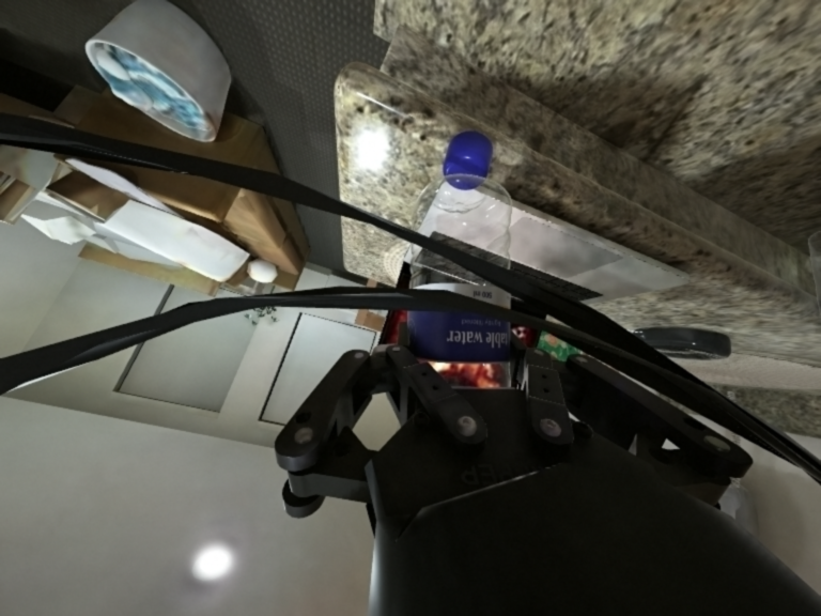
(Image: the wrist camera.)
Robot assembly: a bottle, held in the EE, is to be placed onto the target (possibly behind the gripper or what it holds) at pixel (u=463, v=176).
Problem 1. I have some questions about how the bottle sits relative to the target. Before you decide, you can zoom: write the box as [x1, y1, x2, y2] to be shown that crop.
[310, 60, 540, 290]
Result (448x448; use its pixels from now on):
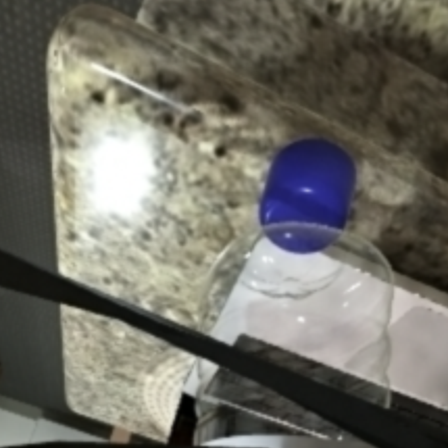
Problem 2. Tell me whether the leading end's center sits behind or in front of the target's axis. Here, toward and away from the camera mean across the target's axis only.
Behind
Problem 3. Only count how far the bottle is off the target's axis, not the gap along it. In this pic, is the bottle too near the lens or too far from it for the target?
Too far
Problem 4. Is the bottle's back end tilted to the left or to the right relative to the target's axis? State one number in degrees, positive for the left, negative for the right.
-12
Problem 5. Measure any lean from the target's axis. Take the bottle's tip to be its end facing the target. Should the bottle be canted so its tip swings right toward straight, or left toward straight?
Right
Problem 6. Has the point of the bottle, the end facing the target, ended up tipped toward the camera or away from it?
Toward the camera
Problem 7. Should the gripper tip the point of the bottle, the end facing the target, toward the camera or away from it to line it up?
Away from it
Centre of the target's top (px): [299, 227]
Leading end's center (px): [290, 266]
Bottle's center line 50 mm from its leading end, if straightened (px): [257, 393]
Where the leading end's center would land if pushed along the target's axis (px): [297, 239]
